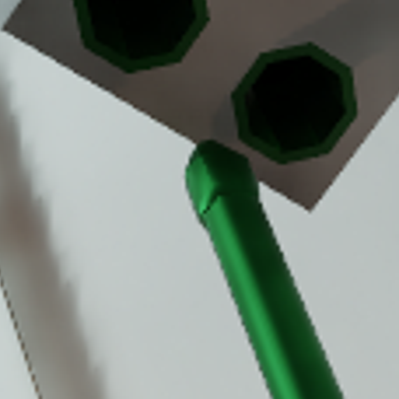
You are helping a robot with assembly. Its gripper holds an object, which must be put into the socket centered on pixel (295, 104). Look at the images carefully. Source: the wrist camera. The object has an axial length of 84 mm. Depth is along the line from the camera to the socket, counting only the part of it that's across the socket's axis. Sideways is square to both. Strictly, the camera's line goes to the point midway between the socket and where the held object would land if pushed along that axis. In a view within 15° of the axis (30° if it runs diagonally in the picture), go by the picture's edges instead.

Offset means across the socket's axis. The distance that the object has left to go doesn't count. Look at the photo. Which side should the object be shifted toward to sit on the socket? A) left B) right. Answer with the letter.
B
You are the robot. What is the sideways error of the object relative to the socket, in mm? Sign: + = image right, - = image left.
-9.4 mm
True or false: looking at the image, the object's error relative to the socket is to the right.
False
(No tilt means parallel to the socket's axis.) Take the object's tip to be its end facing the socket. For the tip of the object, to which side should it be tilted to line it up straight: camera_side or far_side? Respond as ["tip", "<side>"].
["tip", "far_side"]
